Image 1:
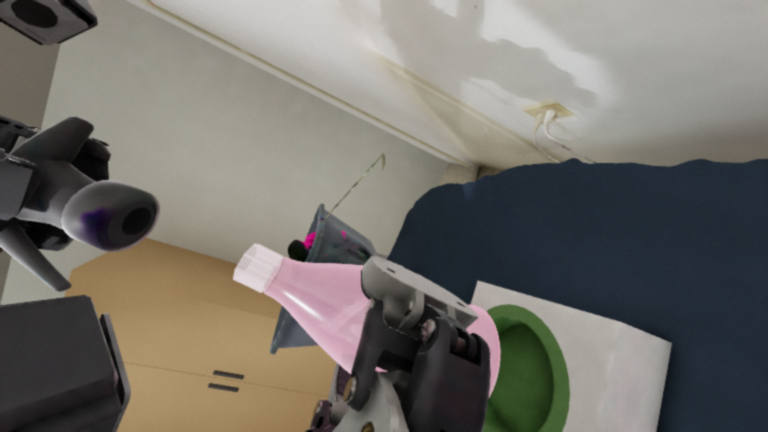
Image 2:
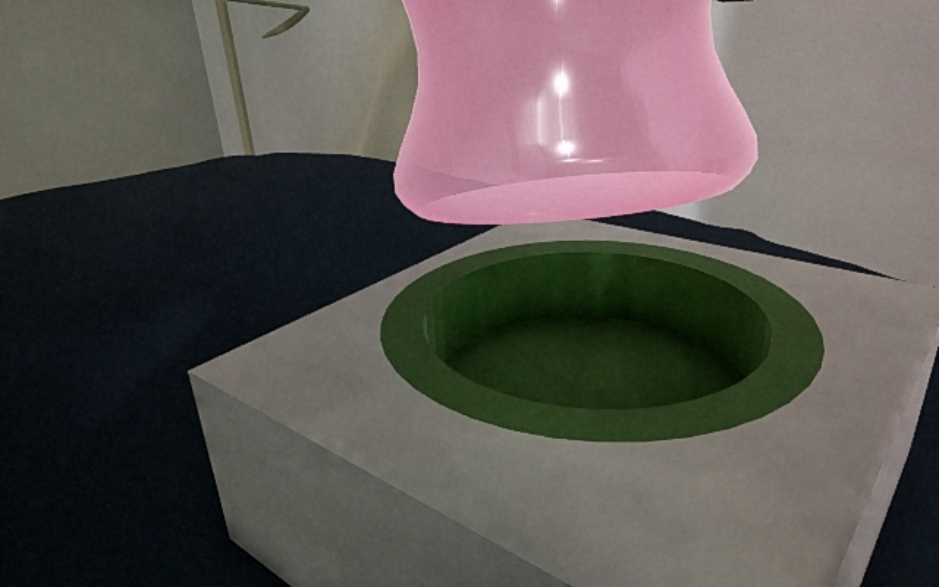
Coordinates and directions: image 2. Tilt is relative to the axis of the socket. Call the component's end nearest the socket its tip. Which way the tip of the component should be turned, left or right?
It should be turned to the left.

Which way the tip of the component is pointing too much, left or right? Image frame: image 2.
It points too much to the right.

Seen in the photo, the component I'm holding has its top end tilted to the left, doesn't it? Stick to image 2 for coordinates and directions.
Yes

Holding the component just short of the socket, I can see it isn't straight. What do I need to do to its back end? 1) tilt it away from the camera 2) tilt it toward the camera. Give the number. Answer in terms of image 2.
2

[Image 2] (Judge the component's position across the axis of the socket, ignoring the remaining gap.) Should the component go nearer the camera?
Yes

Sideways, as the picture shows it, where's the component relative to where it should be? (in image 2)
Too far left

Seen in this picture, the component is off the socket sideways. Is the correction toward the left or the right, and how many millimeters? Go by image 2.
Toward the right, 4.6 mm

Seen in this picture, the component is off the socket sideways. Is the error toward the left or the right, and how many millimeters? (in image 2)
Toward the left, 4.6 mm
